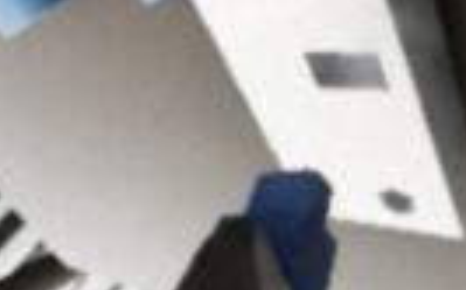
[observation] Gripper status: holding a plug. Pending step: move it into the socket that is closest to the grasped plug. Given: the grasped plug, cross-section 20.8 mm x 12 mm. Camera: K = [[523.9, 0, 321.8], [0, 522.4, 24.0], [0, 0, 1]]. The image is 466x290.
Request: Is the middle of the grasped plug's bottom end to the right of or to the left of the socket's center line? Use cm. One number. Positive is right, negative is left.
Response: 0.2
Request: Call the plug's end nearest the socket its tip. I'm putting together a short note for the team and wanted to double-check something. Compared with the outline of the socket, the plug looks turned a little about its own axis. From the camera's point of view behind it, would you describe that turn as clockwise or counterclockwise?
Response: Counterclockwise
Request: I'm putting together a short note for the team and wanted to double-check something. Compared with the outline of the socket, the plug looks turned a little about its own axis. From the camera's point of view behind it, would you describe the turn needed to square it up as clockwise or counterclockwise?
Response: Clockwise
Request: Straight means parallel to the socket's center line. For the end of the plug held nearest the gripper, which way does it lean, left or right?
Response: right
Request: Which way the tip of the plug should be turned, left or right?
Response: It should be turned to the right.
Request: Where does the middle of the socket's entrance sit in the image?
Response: (345, 71)
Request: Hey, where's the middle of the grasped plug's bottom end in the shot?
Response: (292, 182)
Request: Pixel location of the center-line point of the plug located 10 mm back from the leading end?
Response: (278, 226)
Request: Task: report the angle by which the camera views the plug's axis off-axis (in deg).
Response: 60°
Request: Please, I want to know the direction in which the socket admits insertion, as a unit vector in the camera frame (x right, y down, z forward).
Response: [0.40, -0.57, 0.72]
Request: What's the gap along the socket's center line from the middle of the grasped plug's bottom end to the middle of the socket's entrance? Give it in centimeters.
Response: 3.5 cm
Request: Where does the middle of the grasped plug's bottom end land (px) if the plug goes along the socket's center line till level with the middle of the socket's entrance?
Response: (352, 74)
